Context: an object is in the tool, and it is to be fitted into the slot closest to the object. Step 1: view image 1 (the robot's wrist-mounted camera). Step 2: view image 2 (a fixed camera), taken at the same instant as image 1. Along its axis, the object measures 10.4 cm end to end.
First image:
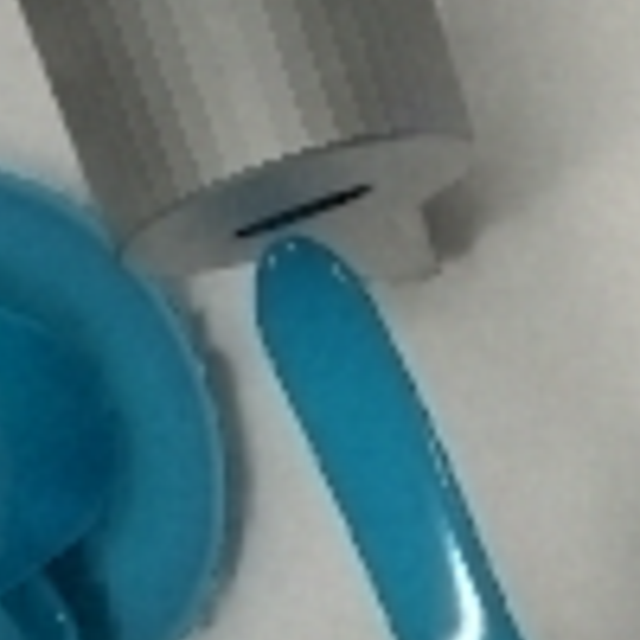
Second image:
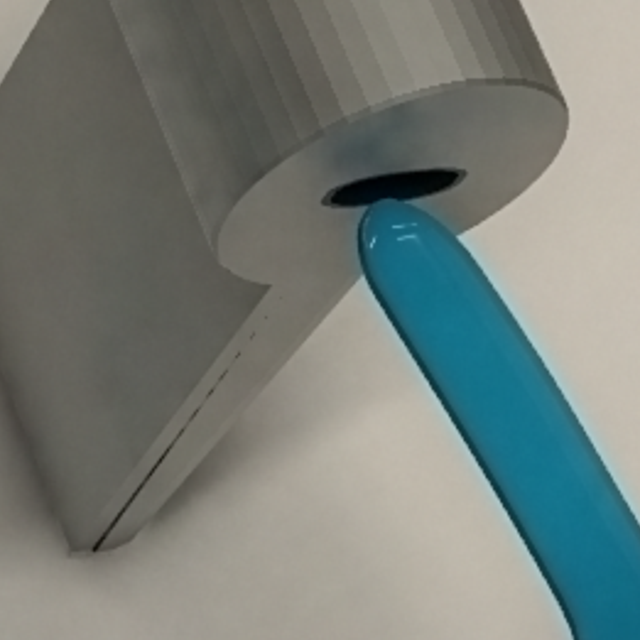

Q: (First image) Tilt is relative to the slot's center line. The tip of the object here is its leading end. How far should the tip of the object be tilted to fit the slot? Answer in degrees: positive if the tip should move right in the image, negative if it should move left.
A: +5.1°
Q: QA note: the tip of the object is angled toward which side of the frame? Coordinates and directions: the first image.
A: Left
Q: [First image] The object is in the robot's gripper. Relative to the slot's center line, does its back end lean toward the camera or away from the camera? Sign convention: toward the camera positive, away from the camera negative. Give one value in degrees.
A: +5.7
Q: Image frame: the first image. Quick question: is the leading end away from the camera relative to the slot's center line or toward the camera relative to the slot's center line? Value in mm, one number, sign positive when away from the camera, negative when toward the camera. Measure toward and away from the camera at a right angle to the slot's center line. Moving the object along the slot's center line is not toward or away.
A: 0.0
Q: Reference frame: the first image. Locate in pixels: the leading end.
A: (281, 241)
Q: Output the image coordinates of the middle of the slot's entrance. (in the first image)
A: (302, 212)
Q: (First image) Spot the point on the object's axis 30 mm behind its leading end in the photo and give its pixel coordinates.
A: (409, 528)
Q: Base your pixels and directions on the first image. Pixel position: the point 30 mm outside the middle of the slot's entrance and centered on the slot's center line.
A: (404, 509)
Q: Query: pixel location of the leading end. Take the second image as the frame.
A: (380, 205)
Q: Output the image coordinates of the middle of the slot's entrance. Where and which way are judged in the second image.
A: (394, 187)
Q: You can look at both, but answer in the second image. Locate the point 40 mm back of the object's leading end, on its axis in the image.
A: (593, 553)
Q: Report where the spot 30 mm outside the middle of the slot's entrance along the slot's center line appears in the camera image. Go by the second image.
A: (513, 463)
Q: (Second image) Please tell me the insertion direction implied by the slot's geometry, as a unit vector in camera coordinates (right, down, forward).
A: [-0.40, -0.85, 0.35]
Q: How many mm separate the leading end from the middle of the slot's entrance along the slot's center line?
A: 2.0 mm
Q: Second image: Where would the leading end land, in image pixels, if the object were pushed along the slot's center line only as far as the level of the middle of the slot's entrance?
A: (372, 187)
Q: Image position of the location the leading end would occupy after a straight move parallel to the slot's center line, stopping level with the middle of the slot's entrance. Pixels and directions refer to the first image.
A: (274, 221)
